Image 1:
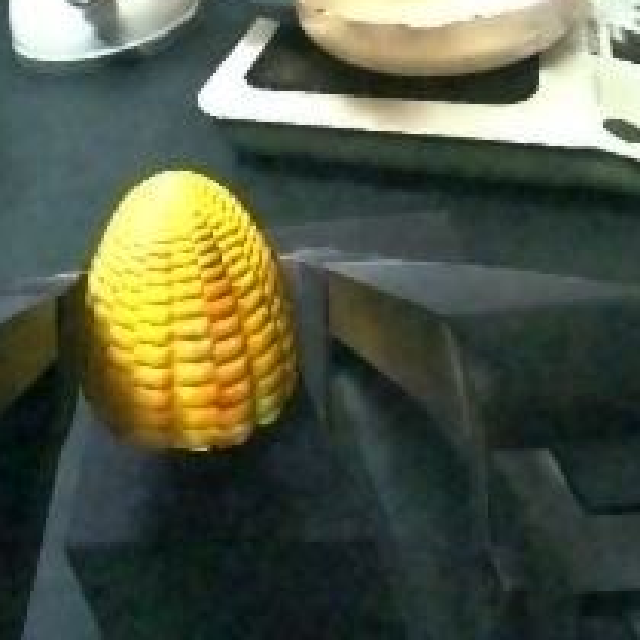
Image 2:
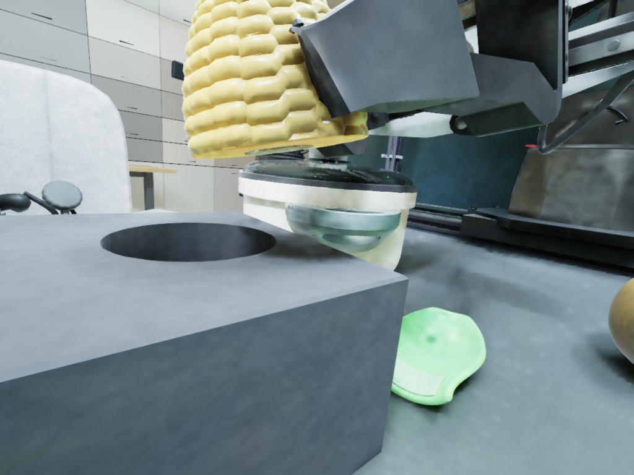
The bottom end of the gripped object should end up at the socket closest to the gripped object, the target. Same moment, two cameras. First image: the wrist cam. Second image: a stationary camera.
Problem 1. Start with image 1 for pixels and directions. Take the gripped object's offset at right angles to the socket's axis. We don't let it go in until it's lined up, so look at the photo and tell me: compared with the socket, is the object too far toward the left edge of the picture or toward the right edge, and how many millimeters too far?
Toward the left edge, 20.9 mm
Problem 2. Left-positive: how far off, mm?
20.9 mm
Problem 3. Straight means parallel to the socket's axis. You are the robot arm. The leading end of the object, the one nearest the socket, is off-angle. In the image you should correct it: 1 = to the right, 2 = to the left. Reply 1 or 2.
1
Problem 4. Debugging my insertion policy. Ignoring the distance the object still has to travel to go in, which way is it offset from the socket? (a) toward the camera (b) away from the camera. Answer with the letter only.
a
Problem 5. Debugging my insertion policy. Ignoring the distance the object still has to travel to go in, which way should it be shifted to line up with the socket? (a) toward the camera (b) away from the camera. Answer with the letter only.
b
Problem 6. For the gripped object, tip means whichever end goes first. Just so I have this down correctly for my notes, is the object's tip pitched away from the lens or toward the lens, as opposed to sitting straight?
Toward
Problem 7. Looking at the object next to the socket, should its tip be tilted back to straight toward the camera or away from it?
Its tip should be tilted back away from the camera.
